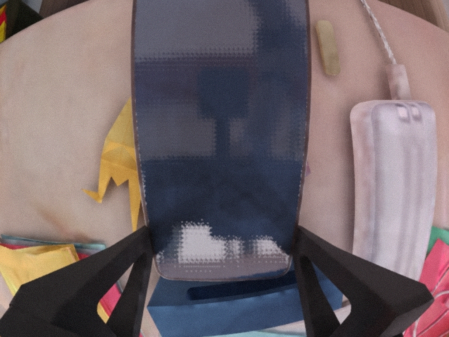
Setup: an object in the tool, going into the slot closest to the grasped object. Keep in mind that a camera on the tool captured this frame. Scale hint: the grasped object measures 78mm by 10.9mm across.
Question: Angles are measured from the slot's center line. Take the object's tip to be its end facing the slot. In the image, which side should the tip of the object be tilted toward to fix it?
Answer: Right

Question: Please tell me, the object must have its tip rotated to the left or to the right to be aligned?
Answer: To the right.

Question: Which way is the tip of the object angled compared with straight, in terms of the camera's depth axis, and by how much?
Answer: Away from the camera, 10°

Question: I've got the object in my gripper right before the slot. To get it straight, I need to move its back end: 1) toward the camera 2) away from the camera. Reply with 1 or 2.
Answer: 2

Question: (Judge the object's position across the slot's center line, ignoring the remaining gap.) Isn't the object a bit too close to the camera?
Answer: No

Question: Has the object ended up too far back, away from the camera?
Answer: Yes

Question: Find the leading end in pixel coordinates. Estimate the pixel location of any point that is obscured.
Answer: (222,276)

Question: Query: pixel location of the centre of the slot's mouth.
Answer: (252,285)

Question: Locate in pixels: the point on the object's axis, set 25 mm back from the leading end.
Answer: (222,244)

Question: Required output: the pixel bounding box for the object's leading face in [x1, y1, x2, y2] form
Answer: [164, 269, 279, 282]

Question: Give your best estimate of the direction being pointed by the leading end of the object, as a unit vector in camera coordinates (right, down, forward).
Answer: [0.00, 0.95, 0.31]

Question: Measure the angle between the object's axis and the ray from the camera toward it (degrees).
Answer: 44

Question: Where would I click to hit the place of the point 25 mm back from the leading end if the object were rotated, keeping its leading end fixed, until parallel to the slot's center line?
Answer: (214,241)
